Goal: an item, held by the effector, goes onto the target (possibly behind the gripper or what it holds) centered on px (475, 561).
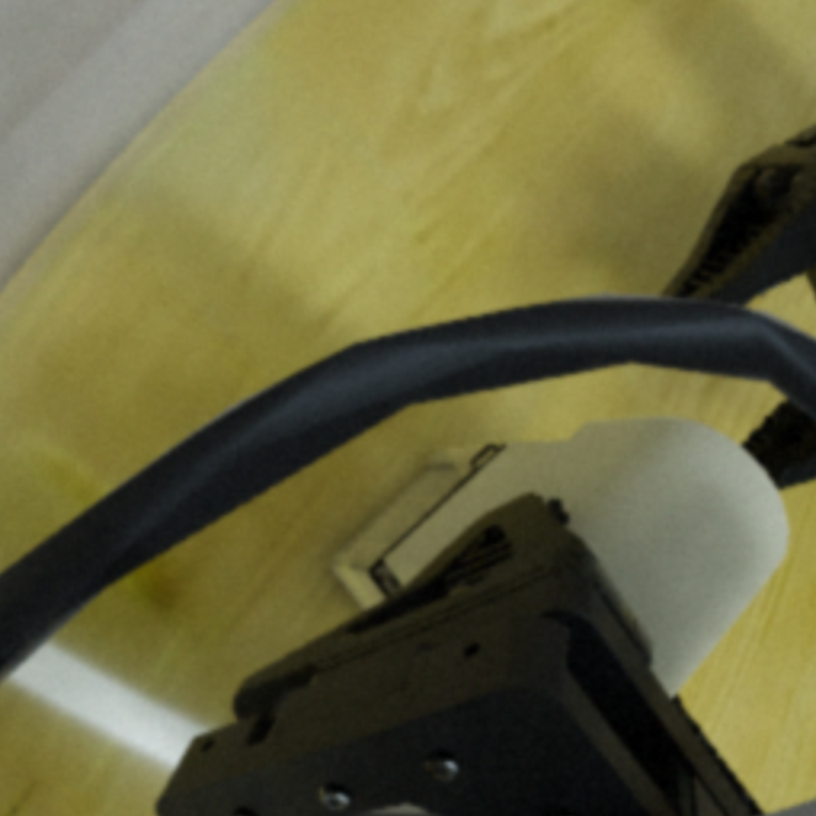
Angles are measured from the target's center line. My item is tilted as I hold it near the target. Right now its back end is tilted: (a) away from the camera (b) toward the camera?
b
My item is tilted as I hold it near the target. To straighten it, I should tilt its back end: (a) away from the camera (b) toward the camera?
a
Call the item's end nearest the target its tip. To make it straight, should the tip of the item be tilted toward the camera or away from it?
The tip should be tilted 2° toward the camera.
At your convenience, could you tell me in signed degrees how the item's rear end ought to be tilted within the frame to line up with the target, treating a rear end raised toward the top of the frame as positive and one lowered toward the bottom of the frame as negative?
+2°
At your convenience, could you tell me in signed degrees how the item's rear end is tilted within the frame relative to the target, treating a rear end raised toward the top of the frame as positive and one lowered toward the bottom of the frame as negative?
-2°
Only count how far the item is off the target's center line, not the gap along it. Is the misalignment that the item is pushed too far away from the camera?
No
